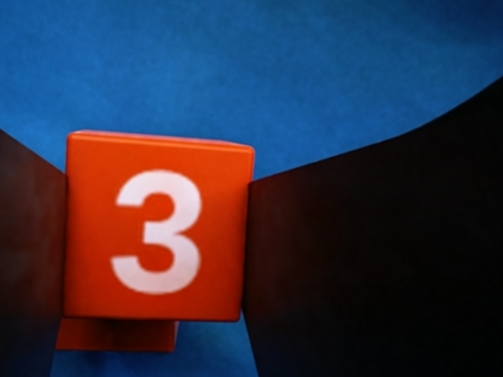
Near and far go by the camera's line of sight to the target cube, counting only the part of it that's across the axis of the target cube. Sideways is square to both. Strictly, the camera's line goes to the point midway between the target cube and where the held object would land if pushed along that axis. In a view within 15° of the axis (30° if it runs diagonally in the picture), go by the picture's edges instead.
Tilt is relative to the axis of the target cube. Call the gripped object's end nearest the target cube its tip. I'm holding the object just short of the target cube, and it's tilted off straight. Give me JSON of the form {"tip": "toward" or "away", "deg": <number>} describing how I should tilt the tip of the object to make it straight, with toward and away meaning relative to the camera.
{"tip": "toward", "deg": 7}

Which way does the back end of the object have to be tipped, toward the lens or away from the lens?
Away from the lens

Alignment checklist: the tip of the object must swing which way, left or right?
right

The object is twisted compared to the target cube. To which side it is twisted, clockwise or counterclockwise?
Clockwise

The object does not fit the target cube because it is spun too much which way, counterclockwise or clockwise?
clockwise

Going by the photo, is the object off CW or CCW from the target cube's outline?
It's off 3° CW.

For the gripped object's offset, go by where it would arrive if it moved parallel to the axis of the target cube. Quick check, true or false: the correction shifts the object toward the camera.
False

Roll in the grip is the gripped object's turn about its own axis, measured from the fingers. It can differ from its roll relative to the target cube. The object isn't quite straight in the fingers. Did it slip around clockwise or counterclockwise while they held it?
It slipped around clockwise, 2 degrees.

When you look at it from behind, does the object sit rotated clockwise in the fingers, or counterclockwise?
clockwise

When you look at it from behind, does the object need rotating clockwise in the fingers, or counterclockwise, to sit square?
counterclockwise
